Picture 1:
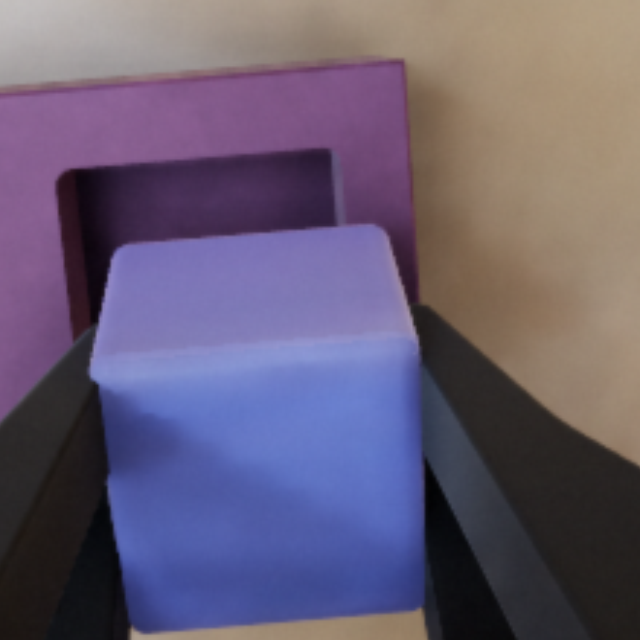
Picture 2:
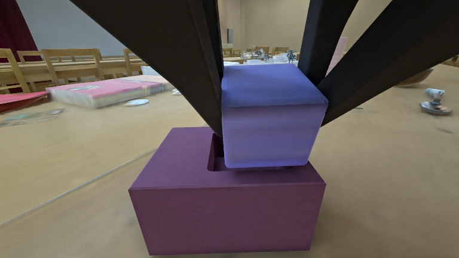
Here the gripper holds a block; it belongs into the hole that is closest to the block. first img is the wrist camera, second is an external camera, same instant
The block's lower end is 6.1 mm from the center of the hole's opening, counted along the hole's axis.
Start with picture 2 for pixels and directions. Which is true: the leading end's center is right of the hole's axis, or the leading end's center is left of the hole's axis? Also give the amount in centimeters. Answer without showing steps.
right, 0.6 cm
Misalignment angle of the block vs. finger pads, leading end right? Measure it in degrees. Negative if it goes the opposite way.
-0.2
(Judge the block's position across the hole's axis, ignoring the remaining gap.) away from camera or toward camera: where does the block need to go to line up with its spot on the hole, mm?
away from camera, 4 mm
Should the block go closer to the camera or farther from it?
Farther
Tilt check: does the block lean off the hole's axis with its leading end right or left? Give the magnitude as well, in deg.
left, 1.5 degrees
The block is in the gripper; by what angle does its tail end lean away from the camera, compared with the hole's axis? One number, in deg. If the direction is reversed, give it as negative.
-14.6
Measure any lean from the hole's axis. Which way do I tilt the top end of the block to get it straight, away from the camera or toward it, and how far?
Away from the camera, 14.6 degrees
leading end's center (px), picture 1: [260, 355]
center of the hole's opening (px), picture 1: [210, 305]
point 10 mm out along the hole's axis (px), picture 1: [208, 326]
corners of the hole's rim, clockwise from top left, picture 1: [53, 170], [340, 146], [361, 435], [86, 459]
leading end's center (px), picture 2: [259, 139]
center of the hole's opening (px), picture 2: [245, 147]
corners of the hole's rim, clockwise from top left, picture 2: [212, 132], [272, 130], [294, 169], [206, 171]
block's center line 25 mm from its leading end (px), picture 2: [265, 82]
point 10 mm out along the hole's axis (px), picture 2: [246, 126]
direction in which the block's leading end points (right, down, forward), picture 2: [0.03, 0.78, 0.62]
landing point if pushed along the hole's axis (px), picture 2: [258, 152]
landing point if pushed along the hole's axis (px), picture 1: [259, 341]
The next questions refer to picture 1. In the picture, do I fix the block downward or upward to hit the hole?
Fix it upward in the picture.
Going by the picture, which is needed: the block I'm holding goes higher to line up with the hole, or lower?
higher
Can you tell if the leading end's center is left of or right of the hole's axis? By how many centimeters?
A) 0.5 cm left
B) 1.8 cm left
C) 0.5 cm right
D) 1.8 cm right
C
